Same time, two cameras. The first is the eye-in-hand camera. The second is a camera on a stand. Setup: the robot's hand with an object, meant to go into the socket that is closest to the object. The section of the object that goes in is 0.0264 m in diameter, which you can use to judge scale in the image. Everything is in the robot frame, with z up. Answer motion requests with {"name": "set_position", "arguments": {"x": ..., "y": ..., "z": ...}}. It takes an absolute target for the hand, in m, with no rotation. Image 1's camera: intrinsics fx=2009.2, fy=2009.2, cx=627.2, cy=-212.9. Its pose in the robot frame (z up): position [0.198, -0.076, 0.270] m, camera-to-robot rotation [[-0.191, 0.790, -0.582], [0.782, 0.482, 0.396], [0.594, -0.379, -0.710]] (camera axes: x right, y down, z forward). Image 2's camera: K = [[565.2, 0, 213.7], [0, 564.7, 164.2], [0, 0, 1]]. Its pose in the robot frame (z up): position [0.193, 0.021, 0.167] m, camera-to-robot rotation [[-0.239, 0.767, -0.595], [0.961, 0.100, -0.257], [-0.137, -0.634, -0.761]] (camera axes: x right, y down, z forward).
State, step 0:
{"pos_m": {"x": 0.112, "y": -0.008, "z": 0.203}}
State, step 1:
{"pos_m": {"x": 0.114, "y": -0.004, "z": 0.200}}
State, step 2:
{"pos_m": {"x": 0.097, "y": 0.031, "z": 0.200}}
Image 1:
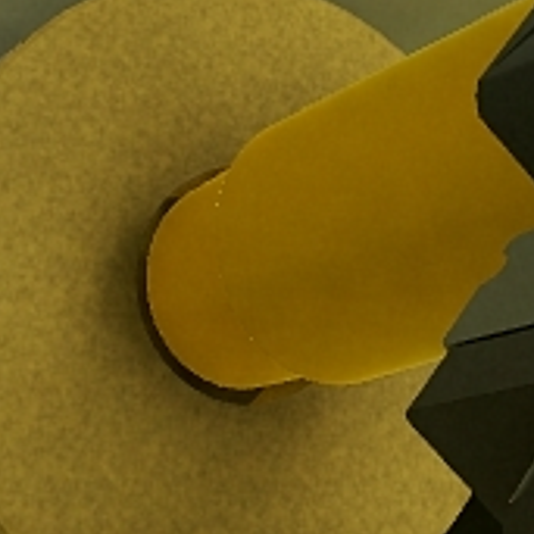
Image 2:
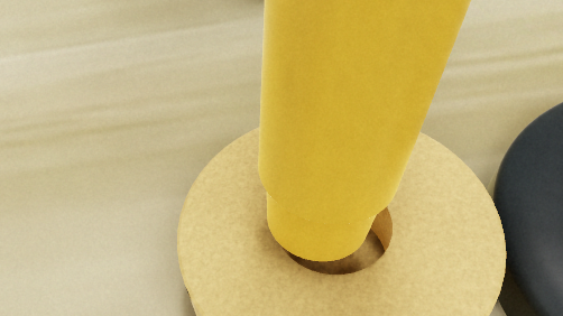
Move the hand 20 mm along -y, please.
{"name": "set_position", "arguments": {"x": 0.097, "y": 0.011, "z": 0.200}}

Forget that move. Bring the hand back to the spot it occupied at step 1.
{"name": "set_position", "arguments": {"x": 0.114, "y": -0.004, "z": 0.200}}

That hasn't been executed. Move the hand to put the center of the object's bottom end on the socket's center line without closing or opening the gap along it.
{"name": "set_position", "arguments": {"x": 0.094, "y": 0.035, "z": 0.200}}
